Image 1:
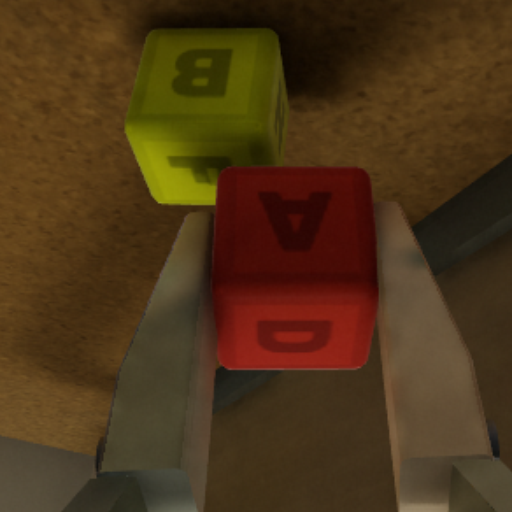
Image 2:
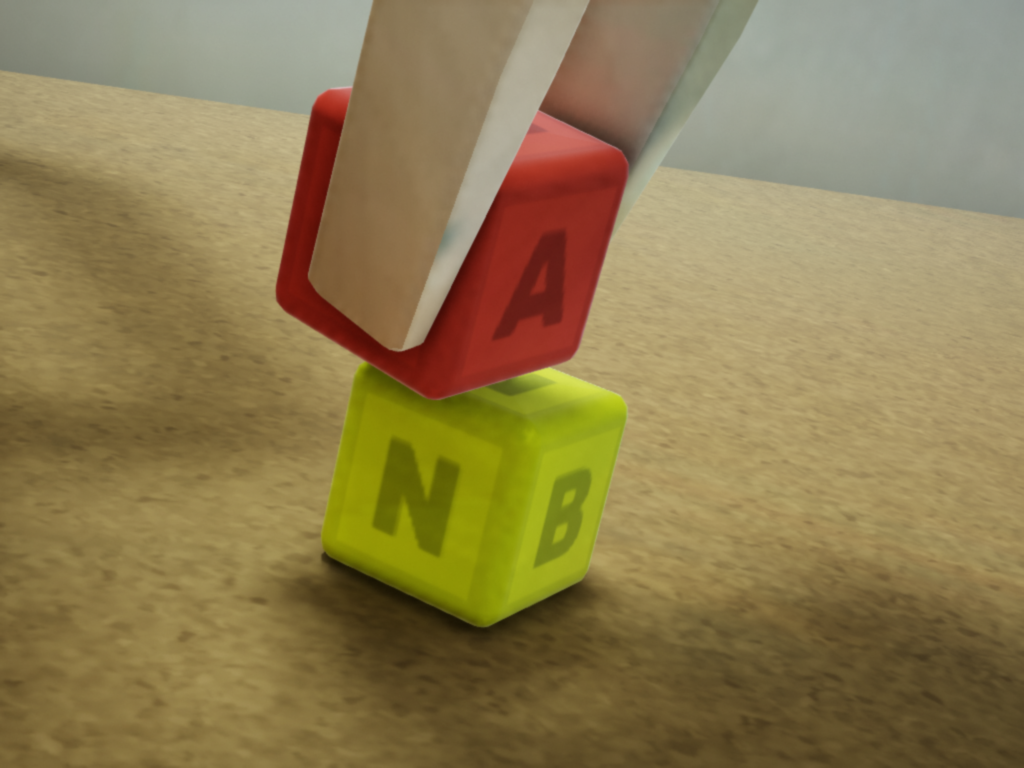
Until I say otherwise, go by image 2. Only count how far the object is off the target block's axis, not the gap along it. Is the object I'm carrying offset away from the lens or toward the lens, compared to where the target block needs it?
It's offset toward the lens.

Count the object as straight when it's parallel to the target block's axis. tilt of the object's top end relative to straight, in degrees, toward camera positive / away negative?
+8.0°

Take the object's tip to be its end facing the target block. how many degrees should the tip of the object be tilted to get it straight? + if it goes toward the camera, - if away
+8.0°

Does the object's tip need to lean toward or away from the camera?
It needs to lean toward the camera.

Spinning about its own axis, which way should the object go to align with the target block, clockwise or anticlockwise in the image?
It should go anticlockwise.

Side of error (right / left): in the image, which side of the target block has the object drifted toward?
Left

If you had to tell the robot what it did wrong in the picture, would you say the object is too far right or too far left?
I'd say it's too far left.

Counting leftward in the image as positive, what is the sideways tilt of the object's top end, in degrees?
-1.5°

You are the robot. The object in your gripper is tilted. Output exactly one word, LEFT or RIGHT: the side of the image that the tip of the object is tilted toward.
LEFT
